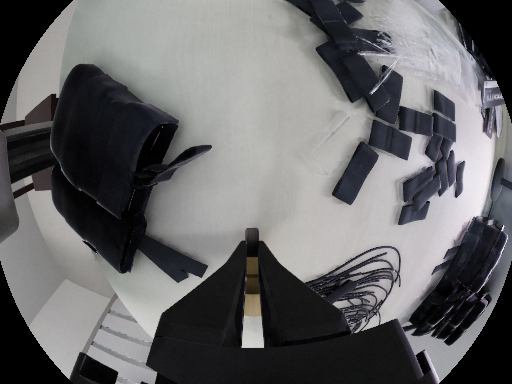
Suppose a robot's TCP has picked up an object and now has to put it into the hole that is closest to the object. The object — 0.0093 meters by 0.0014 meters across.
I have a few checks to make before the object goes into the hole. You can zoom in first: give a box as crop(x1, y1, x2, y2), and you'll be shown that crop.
crop(200, 200, 300, 300)
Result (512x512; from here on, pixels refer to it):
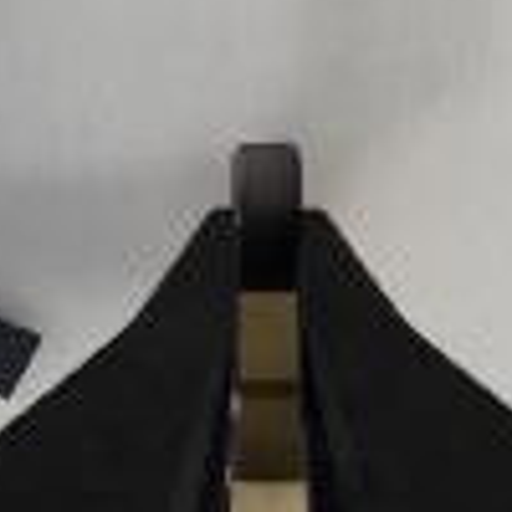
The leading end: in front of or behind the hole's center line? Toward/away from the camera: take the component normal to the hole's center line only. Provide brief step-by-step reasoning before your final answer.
Leading end at (267, 290), hole at (271, 389)
Gap along the axis ≈ 15.6 mm
Pushed straight in, it lands at (269, 373)
Its miss has a component of 15.4 px away from the viewer
Scale that way ≈ 5.17 px/mm
Offset = 15.4 / 5.17 = 3.0 mm
So: Behind
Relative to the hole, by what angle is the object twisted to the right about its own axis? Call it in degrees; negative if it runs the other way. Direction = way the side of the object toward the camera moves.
-3
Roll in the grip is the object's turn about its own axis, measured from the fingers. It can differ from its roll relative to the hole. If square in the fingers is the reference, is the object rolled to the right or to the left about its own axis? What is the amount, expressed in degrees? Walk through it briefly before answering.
Across its leading end, its midline runs from (231, 290) to (304, 290)
Square in the fingers, that would run from (231, 290) to (304, 289)
So it's rolled about 2° to the left
So: Left, 2 degrees
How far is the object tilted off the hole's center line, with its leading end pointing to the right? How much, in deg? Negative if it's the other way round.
0
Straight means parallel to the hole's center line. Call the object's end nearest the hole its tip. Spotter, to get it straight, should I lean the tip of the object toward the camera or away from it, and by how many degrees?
Away from the camera, 12°
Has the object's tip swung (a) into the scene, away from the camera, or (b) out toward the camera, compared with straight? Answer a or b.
b
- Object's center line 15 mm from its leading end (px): (265, 183)
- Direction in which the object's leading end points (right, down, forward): [0.01, 0.99, 0.14]
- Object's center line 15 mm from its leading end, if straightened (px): (265, 195)
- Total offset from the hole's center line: 3.0 mm
